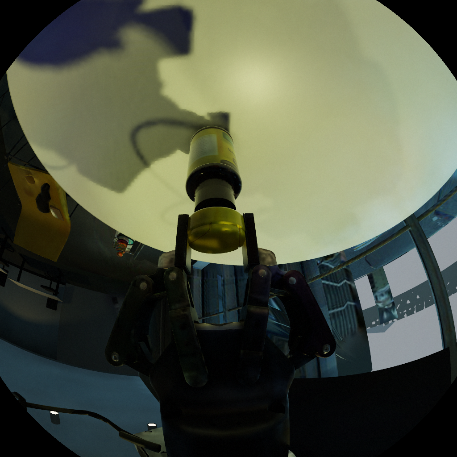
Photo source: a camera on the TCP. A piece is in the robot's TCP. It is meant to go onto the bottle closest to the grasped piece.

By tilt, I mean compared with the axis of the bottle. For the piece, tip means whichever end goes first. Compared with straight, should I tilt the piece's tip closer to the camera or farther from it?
Farther from the camera.
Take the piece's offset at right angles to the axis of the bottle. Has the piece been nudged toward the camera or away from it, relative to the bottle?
Toward it
